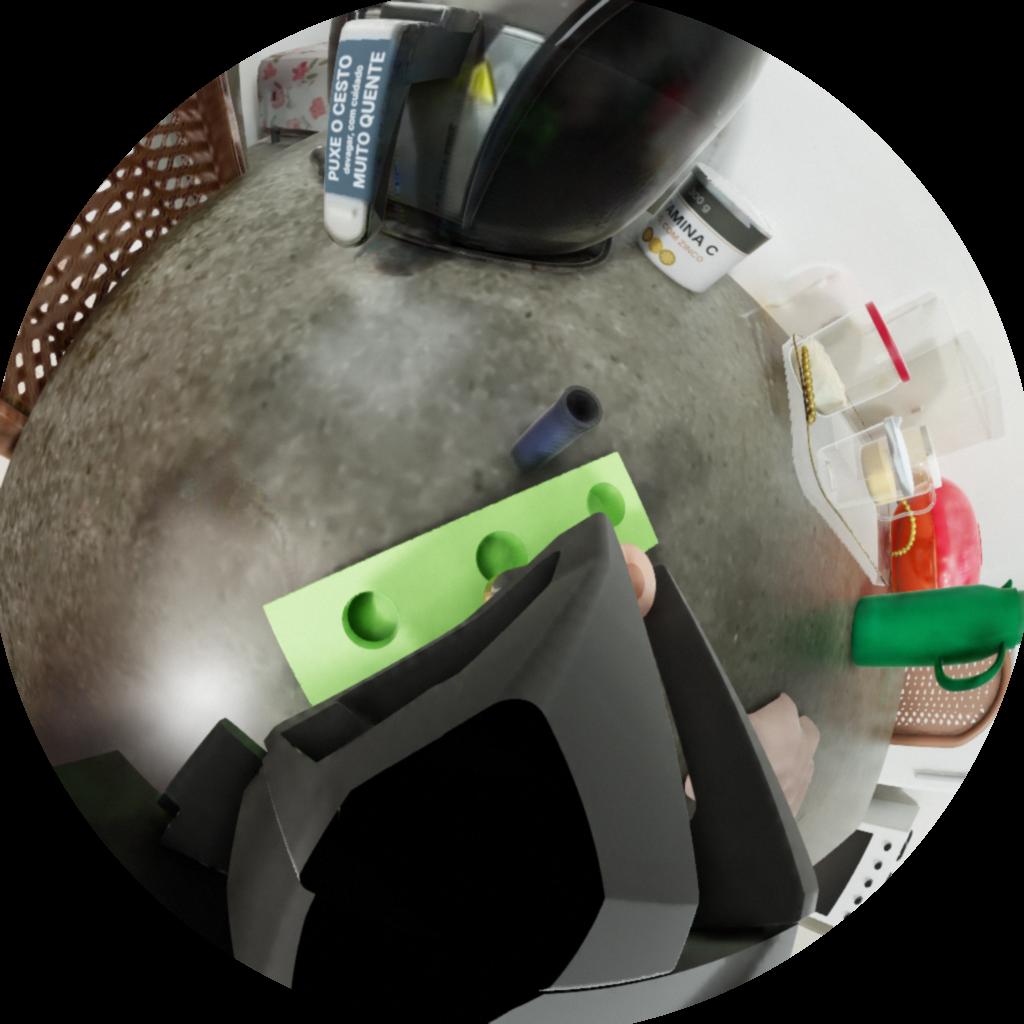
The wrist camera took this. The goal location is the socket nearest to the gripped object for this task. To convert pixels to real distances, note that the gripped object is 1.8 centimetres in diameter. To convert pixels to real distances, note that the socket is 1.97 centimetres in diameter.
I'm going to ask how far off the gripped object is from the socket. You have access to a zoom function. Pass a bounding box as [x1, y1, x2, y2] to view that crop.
[410, 470, 630, 690]
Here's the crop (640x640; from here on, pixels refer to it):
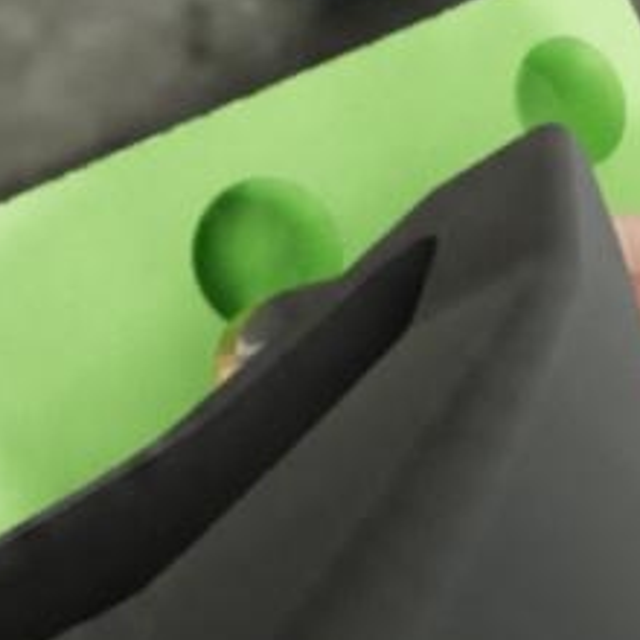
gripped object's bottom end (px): (277, 371)
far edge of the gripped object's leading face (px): (340, 366)
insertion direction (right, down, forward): [-0.33, 0.19, 0.92]
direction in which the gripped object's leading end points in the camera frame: [-0.46, 0.25, 0.85]
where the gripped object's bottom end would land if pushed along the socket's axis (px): (256, 369)

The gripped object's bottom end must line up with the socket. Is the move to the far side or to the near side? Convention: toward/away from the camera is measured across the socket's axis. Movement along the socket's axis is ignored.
far side

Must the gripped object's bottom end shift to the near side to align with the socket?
no

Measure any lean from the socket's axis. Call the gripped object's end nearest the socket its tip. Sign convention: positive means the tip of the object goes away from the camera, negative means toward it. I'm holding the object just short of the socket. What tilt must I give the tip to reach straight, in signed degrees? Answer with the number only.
8

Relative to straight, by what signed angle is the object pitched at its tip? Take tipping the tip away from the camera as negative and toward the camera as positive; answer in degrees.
+8°
